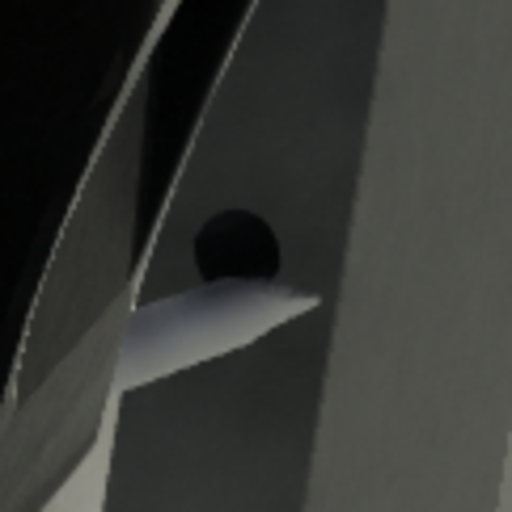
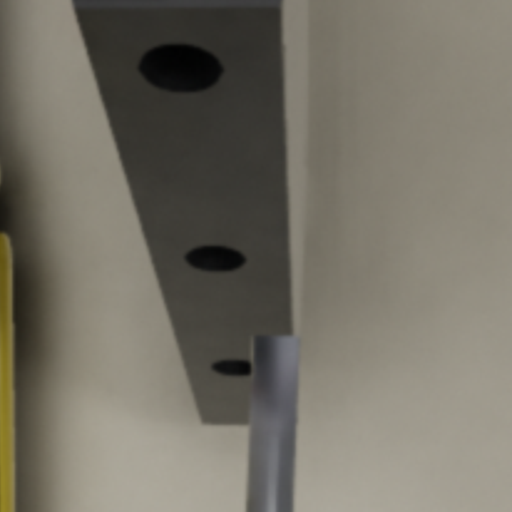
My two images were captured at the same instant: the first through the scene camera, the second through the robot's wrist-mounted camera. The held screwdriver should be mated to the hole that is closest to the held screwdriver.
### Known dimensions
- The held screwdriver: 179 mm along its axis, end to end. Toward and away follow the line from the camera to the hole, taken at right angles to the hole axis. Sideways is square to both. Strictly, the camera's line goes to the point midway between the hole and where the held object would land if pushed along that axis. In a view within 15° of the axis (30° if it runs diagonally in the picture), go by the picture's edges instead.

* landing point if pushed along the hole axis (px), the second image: [279, 260]
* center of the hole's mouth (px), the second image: [215, 259]
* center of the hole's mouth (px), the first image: [237, 253]
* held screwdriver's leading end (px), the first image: [286, 291]

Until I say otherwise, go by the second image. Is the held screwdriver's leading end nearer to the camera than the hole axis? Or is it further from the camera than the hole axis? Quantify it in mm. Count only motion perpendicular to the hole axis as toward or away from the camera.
nearer, 0.4 mm
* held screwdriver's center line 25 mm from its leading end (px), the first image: [172, 334]
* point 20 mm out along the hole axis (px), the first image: [144, 291]
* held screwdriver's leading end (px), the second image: [276, 337]
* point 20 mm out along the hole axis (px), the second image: [206, 437]
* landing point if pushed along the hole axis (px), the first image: [325, 275]
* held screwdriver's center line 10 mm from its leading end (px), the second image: [272, 427]

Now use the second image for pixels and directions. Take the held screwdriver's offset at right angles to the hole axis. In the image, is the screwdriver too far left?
No

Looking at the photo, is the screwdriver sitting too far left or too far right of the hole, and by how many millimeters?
Too far right, 6.9 mm

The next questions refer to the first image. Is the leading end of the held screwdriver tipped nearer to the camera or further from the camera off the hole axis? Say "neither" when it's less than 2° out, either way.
neither
